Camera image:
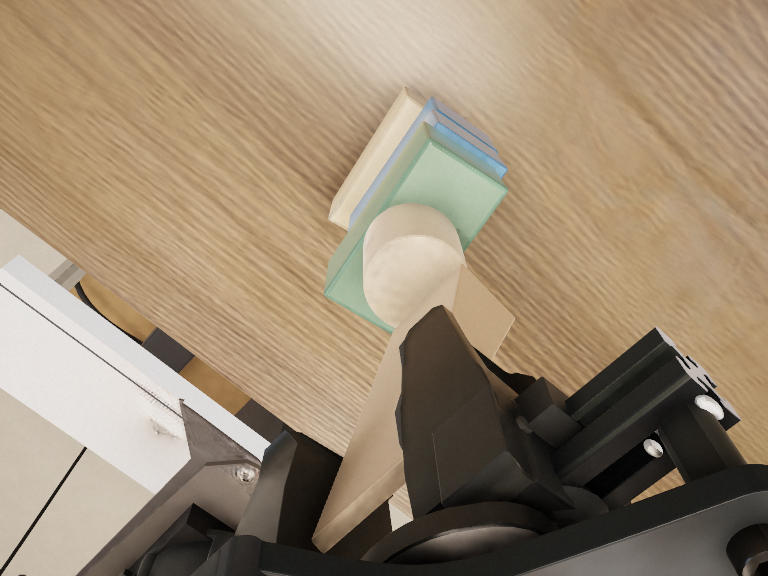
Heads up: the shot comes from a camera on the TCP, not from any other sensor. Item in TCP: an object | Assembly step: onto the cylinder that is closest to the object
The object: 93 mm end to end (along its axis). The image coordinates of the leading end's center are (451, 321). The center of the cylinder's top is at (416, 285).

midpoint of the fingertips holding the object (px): (392, 407)
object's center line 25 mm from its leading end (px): (436, 351)
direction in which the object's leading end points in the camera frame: [0.23, -0.24, 0.94]
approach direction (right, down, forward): [-0.01, -0.38, 0.92]
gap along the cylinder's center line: 0.59 cm
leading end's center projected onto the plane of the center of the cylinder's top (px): (449, 312)
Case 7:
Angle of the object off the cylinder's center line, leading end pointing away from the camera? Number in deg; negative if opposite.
+11
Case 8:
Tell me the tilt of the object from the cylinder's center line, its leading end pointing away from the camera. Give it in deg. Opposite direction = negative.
+11
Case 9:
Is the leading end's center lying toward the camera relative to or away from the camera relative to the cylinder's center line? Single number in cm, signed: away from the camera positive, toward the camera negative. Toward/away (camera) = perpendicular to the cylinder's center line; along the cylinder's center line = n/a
+0.98
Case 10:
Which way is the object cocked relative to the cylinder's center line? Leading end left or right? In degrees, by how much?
12° right
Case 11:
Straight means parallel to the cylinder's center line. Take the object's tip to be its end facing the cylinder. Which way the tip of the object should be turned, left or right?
It should be turned to the left.
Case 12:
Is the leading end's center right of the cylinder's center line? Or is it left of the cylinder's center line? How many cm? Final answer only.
0.76 cm right
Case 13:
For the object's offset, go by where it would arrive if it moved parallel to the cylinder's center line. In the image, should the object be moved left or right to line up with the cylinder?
Left
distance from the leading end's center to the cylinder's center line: 1.23 cm
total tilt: 16°
